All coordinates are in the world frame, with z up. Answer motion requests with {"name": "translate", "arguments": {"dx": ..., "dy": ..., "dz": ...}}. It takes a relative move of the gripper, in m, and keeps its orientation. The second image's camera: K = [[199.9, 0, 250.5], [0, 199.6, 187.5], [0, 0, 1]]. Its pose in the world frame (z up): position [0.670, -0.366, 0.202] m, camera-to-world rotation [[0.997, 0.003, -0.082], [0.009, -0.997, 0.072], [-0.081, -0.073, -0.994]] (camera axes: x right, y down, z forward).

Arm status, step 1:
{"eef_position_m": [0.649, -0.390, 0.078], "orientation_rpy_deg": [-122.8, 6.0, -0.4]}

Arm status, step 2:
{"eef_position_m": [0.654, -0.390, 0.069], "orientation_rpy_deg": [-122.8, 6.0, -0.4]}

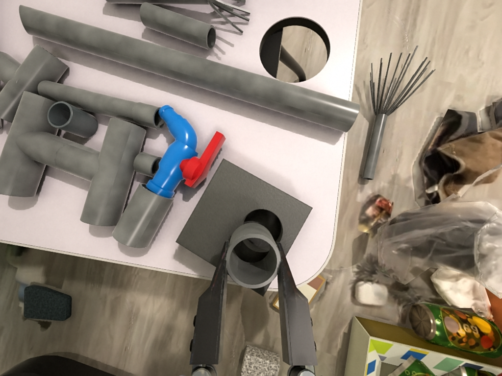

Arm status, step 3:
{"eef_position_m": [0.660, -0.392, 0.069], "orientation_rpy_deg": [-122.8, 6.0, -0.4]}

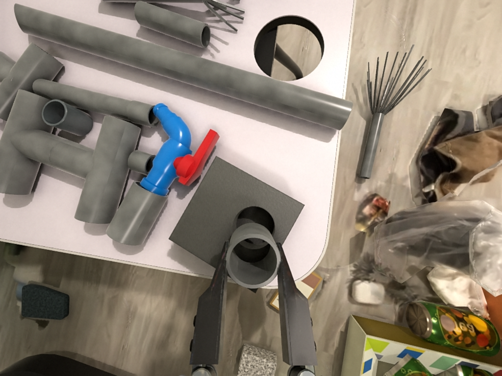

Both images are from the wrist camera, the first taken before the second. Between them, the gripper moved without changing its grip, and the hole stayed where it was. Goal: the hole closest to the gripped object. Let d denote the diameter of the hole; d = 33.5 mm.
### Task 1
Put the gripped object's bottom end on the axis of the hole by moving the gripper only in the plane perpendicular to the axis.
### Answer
{"name": "translate", "arguments": {"dx": 0.001, "dy": 0.012, "dz": 0.000}}
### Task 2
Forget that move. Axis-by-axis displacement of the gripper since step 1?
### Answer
[0.011, -0.002, -0.009]
